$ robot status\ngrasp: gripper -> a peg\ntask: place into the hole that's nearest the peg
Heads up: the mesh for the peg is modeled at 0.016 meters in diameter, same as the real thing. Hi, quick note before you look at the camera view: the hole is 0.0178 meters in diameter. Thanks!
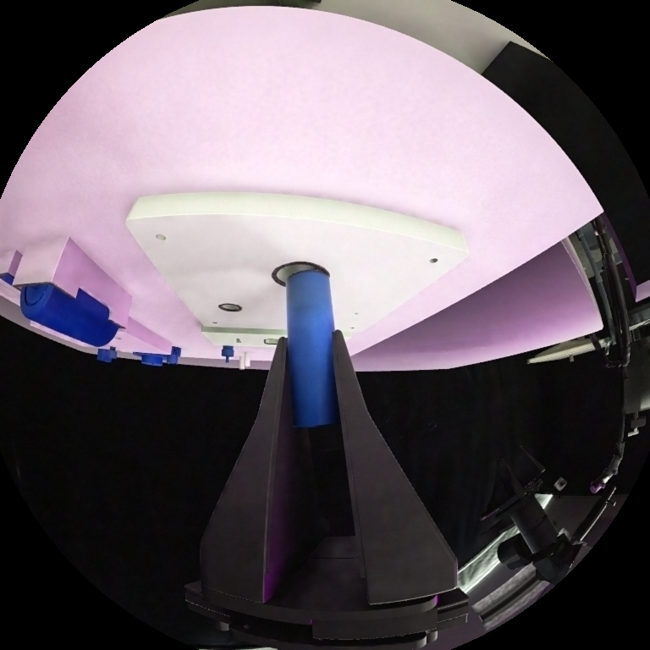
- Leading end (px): (307, 280)
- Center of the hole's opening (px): (300, 276)
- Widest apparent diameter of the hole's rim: 48 px
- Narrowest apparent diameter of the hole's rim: 22 px
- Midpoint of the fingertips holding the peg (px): (315, 342)
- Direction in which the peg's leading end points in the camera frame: [-0.09, -0.94, 0.34]
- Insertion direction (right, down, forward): [-0.03, -0.96, 0.28]
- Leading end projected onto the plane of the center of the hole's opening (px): (307, 274)
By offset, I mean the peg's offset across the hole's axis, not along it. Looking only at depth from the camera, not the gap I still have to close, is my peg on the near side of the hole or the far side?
It's on the near side.
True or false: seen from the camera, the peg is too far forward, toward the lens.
True
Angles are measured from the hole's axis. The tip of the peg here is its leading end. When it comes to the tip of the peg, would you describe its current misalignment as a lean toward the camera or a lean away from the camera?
Away
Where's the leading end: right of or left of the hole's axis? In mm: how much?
Right, 3 mm
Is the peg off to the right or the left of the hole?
It's off to the right.
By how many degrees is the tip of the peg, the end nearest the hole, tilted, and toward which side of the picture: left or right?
3° to the left
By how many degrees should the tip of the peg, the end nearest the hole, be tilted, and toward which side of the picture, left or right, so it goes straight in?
3° to the right
